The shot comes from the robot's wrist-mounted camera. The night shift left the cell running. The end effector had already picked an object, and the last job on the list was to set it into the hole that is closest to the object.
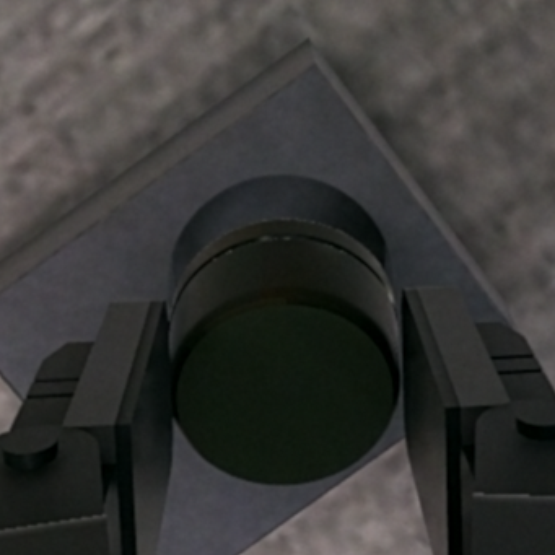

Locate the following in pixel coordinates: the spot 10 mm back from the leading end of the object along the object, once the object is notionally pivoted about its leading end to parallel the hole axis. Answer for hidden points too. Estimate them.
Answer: [285, 345]

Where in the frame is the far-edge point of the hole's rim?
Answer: [286, 389]

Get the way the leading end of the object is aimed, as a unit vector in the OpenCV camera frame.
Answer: [-0.06, -0.34, 0.94]

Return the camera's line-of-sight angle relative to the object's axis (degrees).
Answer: 34

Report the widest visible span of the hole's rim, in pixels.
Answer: 226

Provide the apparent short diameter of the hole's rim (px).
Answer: 213

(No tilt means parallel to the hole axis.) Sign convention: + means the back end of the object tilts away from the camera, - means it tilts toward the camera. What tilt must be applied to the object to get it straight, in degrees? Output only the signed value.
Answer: -11

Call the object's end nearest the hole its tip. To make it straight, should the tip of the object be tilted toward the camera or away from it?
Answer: The tip should be tilted 11° away from the camera.

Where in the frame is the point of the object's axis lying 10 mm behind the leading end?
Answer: [284, 357]

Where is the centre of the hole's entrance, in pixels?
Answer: [280, 283]

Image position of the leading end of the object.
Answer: [283, 315]

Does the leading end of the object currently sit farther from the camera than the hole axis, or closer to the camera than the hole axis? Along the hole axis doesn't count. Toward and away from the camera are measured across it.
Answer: closer

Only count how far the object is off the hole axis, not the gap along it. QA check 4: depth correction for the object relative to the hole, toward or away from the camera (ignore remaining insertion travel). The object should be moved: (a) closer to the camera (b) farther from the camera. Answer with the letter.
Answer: b

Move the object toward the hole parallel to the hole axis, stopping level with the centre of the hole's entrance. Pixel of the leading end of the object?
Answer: [280, 264]
